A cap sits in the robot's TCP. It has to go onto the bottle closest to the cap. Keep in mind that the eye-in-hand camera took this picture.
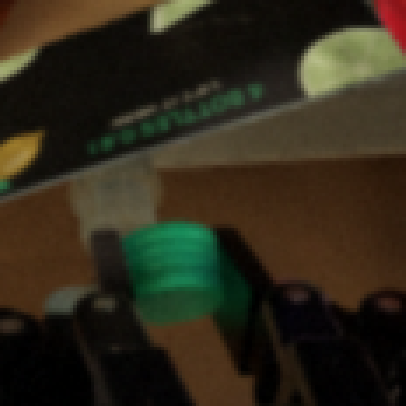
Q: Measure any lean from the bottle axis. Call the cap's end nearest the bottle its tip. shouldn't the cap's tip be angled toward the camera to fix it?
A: no
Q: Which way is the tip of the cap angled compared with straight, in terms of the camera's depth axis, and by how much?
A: Toward the camera, 12°
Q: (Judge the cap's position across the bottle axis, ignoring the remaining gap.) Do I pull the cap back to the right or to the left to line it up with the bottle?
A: left
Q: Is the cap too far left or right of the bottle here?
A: right
